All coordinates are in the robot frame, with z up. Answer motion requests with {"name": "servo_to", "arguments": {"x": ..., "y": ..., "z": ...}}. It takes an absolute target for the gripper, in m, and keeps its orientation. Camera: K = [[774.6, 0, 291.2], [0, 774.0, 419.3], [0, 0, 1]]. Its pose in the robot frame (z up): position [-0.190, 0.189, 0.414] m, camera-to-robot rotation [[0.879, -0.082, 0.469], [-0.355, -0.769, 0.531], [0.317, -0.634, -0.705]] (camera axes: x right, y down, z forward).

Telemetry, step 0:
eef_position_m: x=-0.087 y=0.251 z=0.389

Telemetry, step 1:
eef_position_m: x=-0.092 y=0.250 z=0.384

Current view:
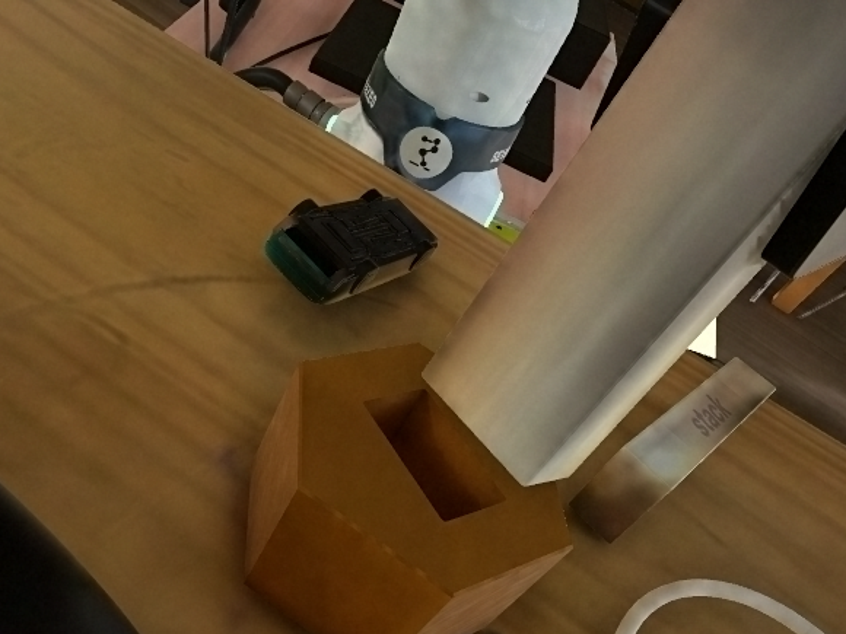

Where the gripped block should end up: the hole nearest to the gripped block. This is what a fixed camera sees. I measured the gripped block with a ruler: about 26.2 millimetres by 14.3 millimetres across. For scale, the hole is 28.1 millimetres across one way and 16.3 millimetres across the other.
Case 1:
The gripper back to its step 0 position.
{"name": "servo_to", "arguments": {"x": -0.087, "y": 0.251, "z": 0.389}}
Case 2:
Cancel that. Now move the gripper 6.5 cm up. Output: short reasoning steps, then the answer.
Now at x=-0.092 y=0.250 z=0.384
Move by x=0.000 y=0.000 z=0.065
x: -0.092 + 0.000 = -0.092
y: 0.250 + 0.000 = 0.250
z: 0.384 + 0.065 = 0.449
So: {"name": "servo_to", "arguments": {"x": -0.092, "y": 0.250, "z": 0.449}}
